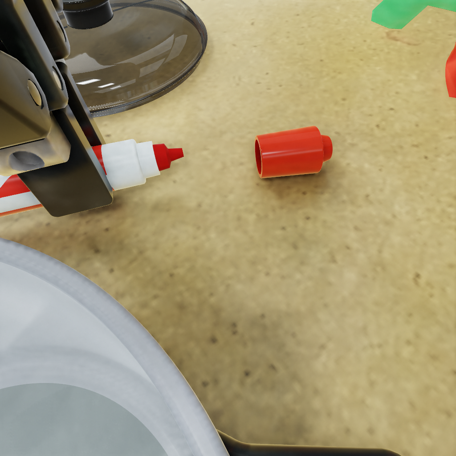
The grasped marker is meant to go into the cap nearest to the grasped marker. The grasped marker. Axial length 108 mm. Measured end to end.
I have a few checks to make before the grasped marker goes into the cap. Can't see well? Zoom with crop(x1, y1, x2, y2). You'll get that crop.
crop(60, 30, 320, 290)
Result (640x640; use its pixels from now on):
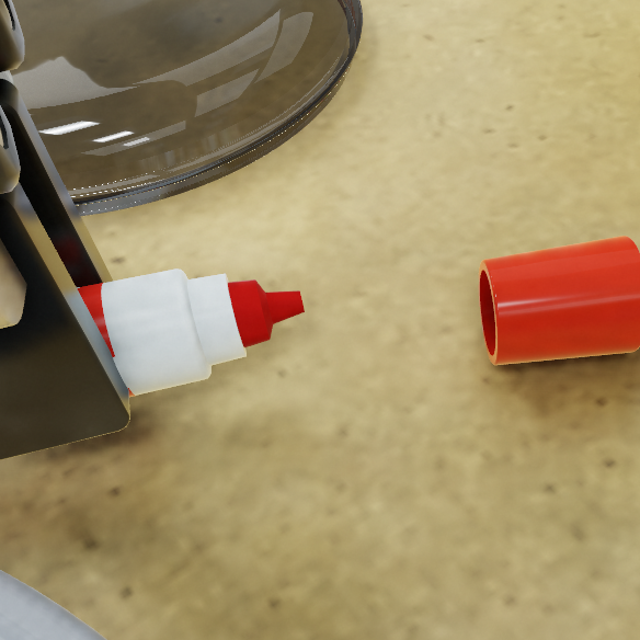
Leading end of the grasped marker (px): (302, 301)
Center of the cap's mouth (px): (487, 313)
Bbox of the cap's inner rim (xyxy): [479, 270, 495, 355]
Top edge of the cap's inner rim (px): (482, 269)
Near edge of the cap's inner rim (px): (494, 313)
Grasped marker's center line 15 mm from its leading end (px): (202, 322)
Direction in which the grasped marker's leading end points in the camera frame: [0.97, -0.23, 0.11]
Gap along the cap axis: 28 mm
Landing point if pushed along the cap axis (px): (487, 277)
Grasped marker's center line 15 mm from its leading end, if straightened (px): (202, 314)
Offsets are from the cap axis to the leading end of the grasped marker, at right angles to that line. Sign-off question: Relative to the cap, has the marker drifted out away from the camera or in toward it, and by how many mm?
In toward the camera, 4 mm
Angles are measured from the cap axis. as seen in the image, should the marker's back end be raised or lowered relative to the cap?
it should be raised.
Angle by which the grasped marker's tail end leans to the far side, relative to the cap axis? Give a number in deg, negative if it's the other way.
-5
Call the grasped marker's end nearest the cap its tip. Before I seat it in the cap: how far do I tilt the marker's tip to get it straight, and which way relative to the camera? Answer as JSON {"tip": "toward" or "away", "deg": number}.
{"tip": "toward", "deg": 5}
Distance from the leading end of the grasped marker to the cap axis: 7 mm
